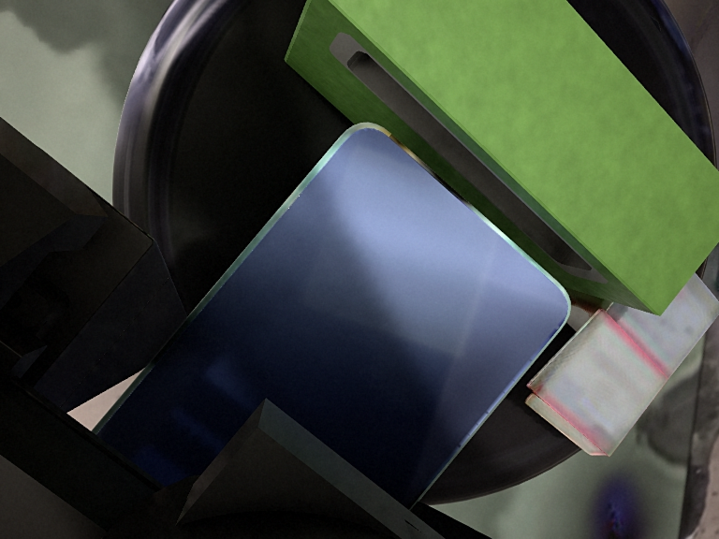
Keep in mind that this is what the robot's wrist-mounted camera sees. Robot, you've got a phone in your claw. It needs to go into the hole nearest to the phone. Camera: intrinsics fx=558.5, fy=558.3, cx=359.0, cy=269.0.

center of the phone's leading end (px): (471, 209)
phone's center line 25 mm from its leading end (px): (415, 276)
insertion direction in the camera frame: [0.63, -0.78, 0.02]
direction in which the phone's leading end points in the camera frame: [0.64, -0.77, 0.02]
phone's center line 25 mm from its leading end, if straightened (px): (416, 277)
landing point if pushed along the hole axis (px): (487, 189)
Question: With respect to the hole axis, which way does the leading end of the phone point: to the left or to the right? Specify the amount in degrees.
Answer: 1.2° right
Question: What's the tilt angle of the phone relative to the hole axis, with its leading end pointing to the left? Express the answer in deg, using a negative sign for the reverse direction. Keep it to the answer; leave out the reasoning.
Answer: -1.2
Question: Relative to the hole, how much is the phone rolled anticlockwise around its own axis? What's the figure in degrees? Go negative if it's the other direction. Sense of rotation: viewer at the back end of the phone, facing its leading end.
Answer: 8.0
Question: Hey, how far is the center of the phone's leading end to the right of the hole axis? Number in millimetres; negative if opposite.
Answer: 6.8
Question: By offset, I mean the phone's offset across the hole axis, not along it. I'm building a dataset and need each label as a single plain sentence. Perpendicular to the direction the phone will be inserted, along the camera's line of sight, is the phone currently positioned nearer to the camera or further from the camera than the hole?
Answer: It is positioned further from the camera.
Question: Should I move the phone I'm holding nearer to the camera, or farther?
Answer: I should move it nearer.
